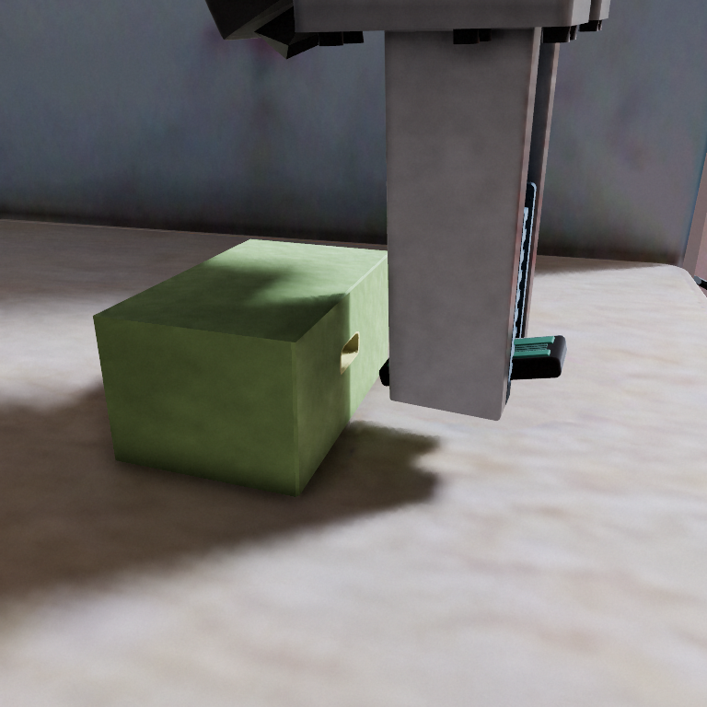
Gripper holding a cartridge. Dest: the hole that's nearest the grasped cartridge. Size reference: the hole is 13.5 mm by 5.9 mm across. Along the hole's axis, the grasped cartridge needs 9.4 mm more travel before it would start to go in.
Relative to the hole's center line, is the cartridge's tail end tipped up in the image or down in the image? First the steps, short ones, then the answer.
Leading end at (387, 366)
30 mm back along its center line: (515, 358)
If it were straight, that would be at (518, 384)
The difference has a component of 25.2 px up in the image
At about 4.58 px/mm, that's 25.2 / 4.58 = 5.5 mm
Its tail end leans asin(5.5 / 30) = 11° that way, so its leading end points down in the image
Answer: up
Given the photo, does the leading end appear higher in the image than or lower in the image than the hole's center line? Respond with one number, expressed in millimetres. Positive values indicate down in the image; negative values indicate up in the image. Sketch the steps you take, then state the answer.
Leading end at (387, 366), hole at (350, 351)
Gap along the axis ≈ 9.4 mm
Pushed straight in, it lands at (349, 361)
Its miss has a component of 10.3 px down in the image
Scale that way ≈ 4.19 px/mm
Offset = 10.3 / 4.19 = 2.5 mm
Answer: 2.5
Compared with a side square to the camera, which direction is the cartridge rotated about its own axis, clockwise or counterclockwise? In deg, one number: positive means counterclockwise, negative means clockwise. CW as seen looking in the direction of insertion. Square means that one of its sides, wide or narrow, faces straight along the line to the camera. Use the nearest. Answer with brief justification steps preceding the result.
Across its leading end, its midline runs from (385, 358) to (390, 375)
Square to the camera, that would run from (387, 357) to (388, 376)
So it's rolled about 26° counterclockwise
Answer: 26
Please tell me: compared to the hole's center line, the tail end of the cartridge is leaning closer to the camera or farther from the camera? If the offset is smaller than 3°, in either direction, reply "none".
closer
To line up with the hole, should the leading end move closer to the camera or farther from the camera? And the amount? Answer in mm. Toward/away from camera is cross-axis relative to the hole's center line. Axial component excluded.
0.9 mm closer
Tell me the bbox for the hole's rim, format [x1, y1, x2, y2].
[341, 333, 358, 371]
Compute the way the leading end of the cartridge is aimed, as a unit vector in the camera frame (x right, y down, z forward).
[-0.89, 0.07, 0.46]
